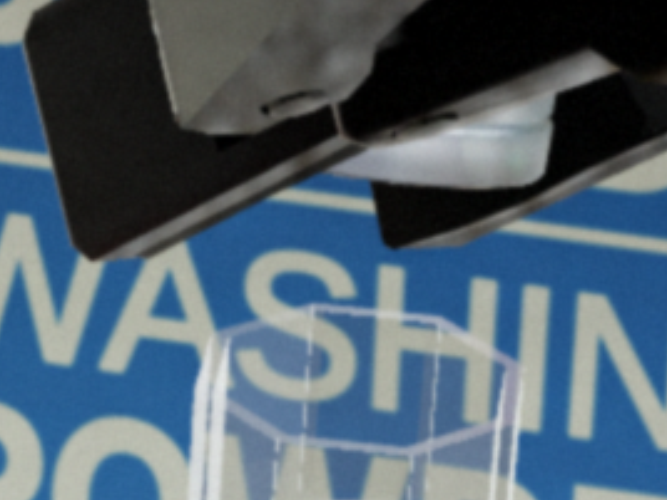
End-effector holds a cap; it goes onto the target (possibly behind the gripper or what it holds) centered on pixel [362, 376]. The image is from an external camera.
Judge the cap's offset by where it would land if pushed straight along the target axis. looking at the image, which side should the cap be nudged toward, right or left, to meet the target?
right
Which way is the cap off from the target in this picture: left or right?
left
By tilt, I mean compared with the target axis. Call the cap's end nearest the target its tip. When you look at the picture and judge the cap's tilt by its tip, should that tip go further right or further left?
The tip should go further right.
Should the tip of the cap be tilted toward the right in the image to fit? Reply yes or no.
yes
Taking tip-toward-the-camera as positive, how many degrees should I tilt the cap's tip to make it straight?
-15 degrees
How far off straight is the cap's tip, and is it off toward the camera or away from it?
15°, toward the camera
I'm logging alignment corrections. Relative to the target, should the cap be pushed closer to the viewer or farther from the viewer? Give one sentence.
It should be pushed closer to the viewer.
